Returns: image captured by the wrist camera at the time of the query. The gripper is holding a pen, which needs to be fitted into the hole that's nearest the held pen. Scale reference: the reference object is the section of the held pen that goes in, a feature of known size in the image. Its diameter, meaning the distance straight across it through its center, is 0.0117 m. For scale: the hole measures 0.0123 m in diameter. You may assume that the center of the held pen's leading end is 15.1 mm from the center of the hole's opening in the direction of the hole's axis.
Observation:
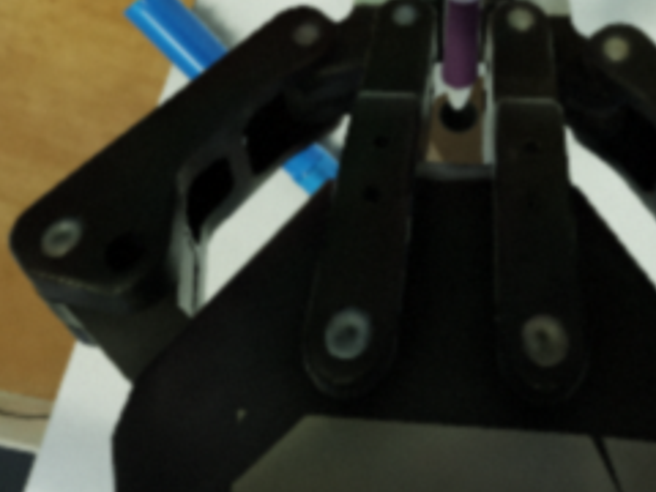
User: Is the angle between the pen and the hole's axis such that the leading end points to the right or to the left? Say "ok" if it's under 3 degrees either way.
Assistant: ok

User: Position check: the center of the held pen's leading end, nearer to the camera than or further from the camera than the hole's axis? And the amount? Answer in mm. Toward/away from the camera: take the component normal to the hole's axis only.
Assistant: Nearer, 5.2 mm

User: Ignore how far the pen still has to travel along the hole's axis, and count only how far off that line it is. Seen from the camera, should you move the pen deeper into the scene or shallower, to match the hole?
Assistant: Deeper

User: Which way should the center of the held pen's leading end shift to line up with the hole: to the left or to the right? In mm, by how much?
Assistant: Right, 0.4 mm

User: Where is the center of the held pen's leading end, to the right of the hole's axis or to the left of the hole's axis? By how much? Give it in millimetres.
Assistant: Left, 0.4 mm

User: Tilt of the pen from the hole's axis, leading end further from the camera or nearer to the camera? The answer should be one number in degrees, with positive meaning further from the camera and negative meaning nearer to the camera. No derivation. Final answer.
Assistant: -2

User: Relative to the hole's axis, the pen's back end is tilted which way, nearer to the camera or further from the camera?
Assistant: Further
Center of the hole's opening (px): (458, 114)
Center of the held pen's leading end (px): (457, 103)
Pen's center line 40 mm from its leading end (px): (462, 21)
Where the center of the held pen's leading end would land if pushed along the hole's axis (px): (456, 128)
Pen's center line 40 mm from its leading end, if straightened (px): (461, 25)
